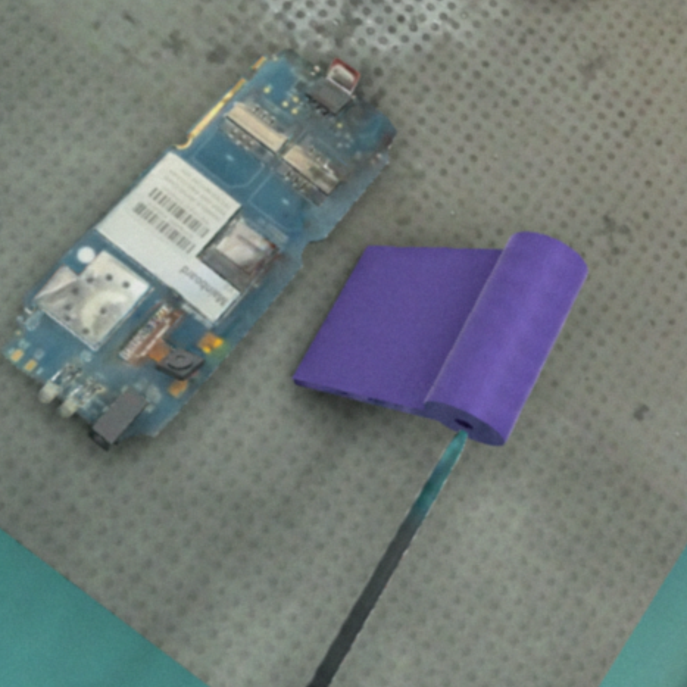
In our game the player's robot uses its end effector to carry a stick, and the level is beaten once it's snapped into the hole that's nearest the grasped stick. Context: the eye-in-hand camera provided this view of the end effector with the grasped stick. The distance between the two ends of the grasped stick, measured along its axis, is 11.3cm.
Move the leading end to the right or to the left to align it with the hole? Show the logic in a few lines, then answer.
Leading end at [463, 432], hole at [464, 424]
Gap along the axis ≈ 2.6 mm
Pushed straight in, it lands at [469, 421]
Its miss has a component of 3.5 px to the right
Scale that way ≈ 4.73 px/mm
Offset = 3.5 / 4.73 = 0.7 mm
Answer: Left

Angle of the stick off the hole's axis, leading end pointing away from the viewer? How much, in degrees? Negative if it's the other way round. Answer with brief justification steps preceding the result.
If it were straight, the stick would be seen about 76° from end-on
It's seen about 71° from end-on
Its tail end leans 76 - 71 = 5° toward the viewer, so its leading end points away from the viewer
Answer: 5

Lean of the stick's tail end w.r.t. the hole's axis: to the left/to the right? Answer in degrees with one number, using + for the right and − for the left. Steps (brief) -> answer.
Leading end at [463, 432]
50 mm back along its center line: [340, 647]
If it were straight, that would be at [352, 654]
The difference has a component of 14.0 px to the left
At about 5.2 px/mm, that's 14.0 / 5.2 = 2.7 mm
Its tail end leans asin(2.7 / 50) = 3° that way, so its leading end points to the right
Answer: -3

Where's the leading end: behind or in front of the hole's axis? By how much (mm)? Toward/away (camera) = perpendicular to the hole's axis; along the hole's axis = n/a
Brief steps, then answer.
Leading end at [463, 432], hole at [464, 424]
Gap along the axis ≈ 2.6 mm
Pushed straight in, it lands at [469, 421]
Its miss has a component of 4.5 px toward the viewer
Scale that way ≈ 1.2 px/mm
Offset = 4.5 / 1.2 = 3.8 mm
Answer: In front, 3.8 mm

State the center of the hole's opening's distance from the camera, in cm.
19.1 cm

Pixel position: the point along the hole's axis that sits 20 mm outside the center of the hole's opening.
[422, 506]

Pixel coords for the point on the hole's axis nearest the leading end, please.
[458, 434]
